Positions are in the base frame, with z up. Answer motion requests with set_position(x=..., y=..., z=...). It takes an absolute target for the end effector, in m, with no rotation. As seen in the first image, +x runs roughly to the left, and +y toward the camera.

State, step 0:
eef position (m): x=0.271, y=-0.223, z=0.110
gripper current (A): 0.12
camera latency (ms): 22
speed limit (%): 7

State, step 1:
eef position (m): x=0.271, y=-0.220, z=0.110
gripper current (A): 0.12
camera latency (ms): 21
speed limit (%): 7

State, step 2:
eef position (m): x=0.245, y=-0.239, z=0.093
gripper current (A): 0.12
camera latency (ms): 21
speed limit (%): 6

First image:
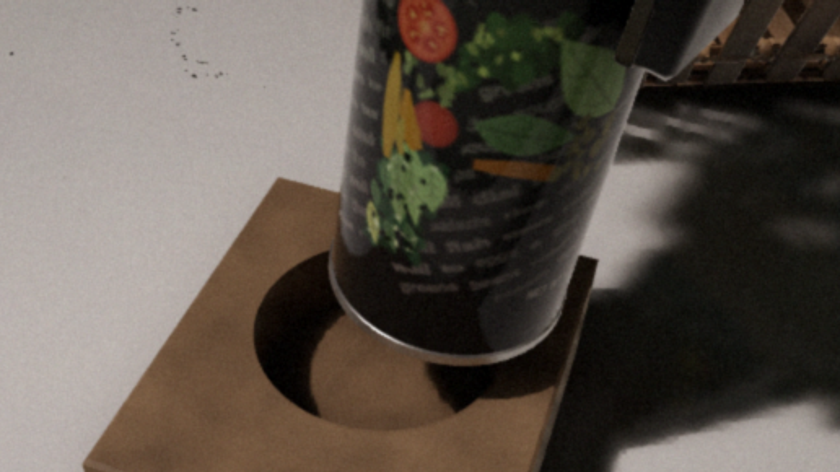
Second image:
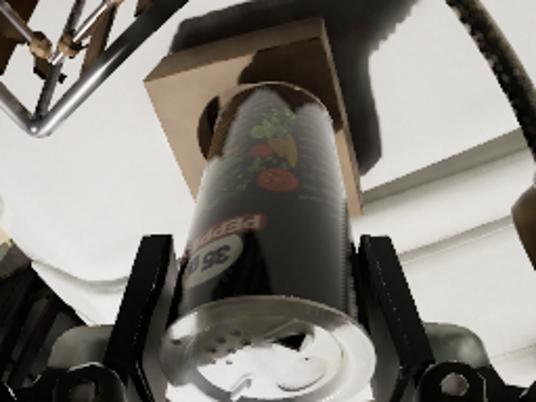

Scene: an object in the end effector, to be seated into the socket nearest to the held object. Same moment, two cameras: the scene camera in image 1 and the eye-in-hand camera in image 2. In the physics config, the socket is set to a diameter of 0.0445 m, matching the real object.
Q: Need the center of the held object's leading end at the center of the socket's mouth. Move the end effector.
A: set_position(x=0.256, y=-0.236, z=0.081)
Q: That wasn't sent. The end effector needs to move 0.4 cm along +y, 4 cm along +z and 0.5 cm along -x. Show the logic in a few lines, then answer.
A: Now at x=0.245, y=-0.239, z=0.093
Move by x=-0.005, y=0.004, z=0.040
x: 0.245 - 0.005 = 0.240
y: -0.239 + 0.004 = -0.235
z: 0.093 + 0.040 = 0.133
Answer: set_position(x=0.240, y=-0.235, z=0.133)
